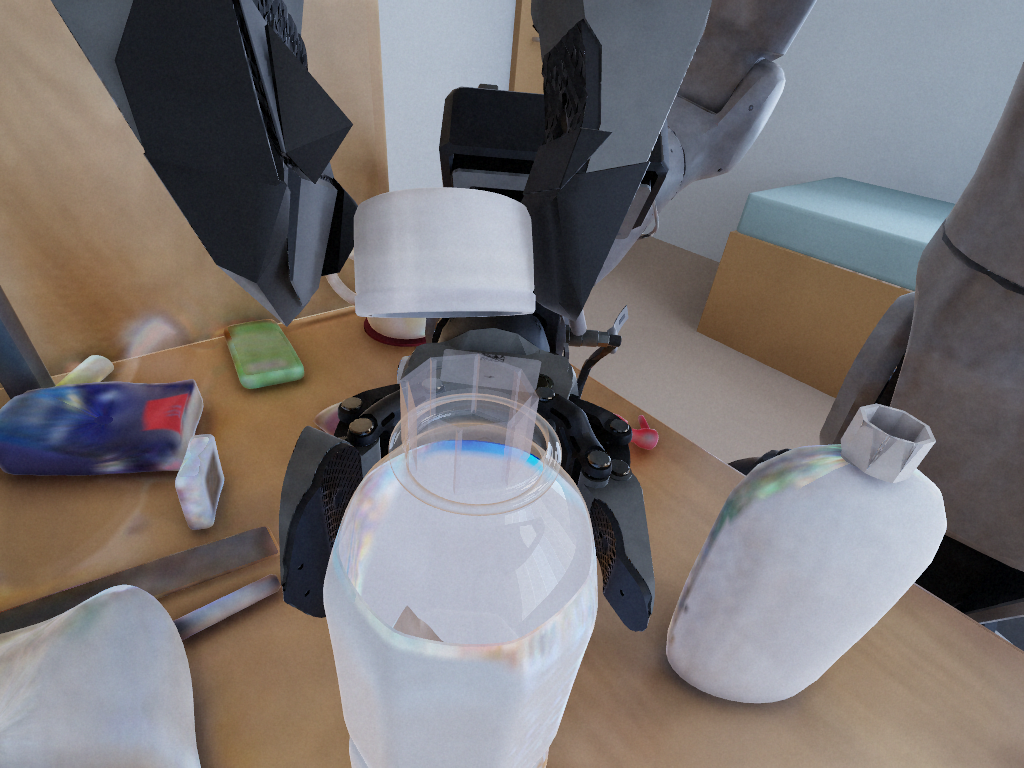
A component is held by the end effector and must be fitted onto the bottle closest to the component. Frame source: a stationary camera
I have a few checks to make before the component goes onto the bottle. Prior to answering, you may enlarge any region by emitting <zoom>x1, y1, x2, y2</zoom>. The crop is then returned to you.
<zoom>240, 180, 630, 570</zoom>
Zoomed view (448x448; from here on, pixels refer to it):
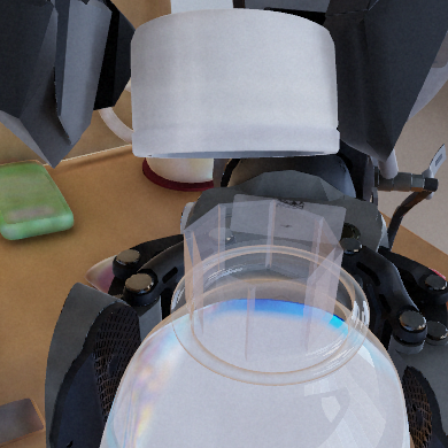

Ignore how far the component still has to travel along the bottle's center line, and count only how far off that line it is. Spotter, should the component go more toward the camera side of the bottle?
Yes

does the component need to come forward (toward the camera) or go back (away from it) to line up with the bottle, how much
forward, 5.1 mm

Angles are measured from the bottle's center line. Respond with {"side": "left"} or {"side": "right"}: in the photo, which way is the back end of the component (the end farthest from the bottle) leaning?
{"side": "left"}

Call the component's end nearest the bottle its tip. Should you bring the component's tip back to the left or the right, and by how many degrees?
The left, 4°

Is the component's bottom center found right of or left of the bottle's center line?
Left

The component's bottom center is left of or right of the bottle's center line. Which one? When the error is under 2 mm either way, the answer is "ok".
Left

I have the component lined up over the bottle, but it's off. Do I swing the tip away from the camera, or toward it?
Away from the camera.

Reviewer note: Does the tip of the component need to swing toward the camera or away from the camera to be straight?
The tip needs to swing 29° away from the camera.

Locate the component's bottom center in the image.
(238, 154)

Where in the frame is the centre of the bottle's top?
(263, 240)

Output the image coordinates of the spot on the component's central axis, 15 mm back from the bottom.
(234, 50)

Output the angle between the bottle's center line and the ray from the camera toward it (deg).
55 degrees

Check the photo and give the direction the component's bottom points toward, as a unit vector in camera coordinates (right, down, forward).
[0.02, 0.99, 0.10]

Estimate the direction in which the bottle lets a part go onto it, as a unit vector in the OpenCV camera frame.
[-0.10, 0.82, 0.56]

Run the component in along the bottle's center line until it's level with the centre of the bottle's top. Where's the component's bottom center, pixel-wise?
(236, 220)
